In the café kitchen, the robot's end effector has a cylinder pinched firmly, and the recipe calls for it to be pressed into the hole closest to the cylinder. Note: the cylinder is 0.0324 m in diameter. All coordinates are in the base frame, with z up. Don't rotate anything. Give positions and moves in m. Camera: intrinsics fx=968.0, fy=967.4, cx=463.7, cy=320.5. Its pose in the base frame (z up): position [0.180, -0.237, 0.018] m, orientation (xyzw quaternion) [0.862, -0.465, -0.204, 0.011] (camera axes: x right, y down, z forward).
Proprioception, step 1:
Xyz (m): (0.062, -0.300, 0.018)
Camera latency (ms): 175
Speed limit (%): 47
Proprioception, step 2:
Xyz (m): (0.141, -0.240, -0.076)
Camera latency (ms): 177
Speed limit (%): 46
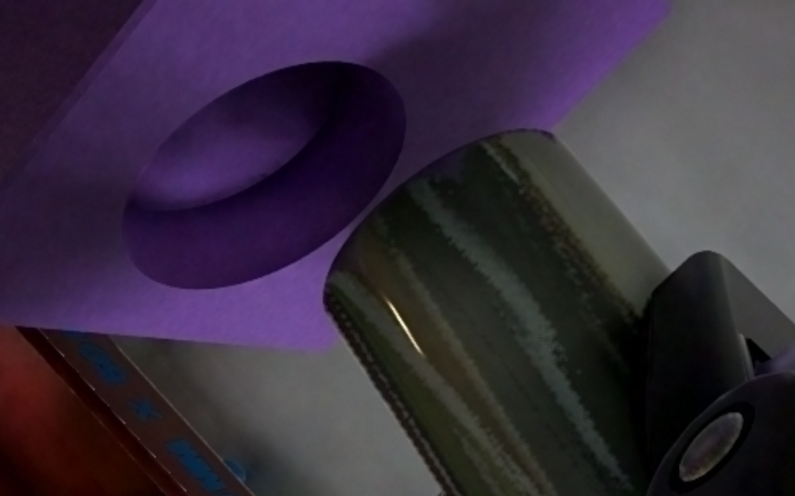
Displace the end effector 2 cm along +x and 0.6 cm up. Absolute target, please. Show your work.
Now at (0.141, -0.240, -0.076)
Move by (0.020, 0.000, 0.006)
x: 0.141 + 0.020 = 0.161
y: -0.240 + 0.000 = -0.240
z: -0.076 + 0.006 = -0.070
So: (0.161, -0.240, -0.070)

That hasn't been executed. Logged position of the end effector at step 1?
(0.062, -0.300, 0.018)

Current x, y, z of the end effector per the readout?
(0.141, -0.240, -0.076)

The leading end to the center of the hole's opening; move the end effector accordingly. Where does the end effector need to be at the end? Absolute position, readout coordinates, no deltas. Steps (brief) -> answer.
Now at (0.141, -0.240, -0.076)
Move by (-0.004, 0.018, 0.007)
x: 0.141 - 0.004 = 0.137
y: -0.240 + 0.018 = -0.222
z: -0.076 + 0.007 = -0.069
So: (0.137, -0.222, -0.069)
